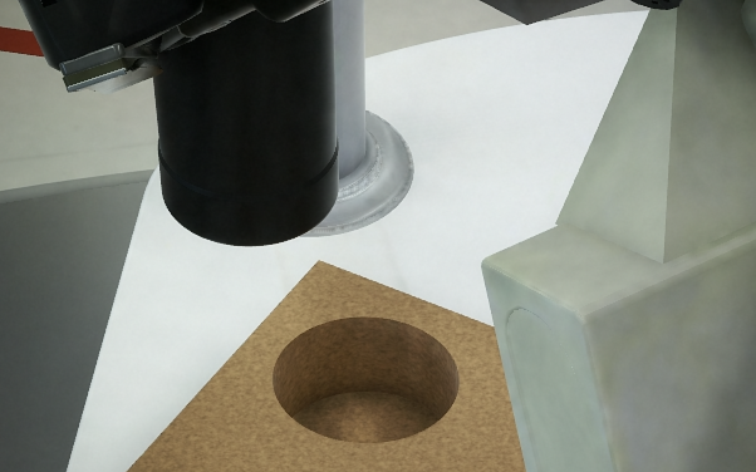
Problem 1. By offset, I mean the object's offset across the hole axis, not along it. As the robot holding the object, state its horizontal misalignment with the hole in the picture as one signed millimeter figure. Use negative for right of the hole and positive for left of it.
+20.2 mm

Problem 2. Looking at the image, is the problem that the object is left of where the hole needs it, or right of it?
It's left of it.

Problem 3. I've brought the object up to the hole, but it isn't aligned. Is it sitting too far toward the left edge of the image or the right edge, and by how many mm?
The left edge, 20.2 mm

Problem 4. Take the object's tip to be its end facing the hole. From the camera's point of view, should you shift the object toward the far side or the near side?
The near side

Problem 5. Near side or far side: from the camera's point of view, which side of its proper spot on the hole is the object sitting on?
Far side
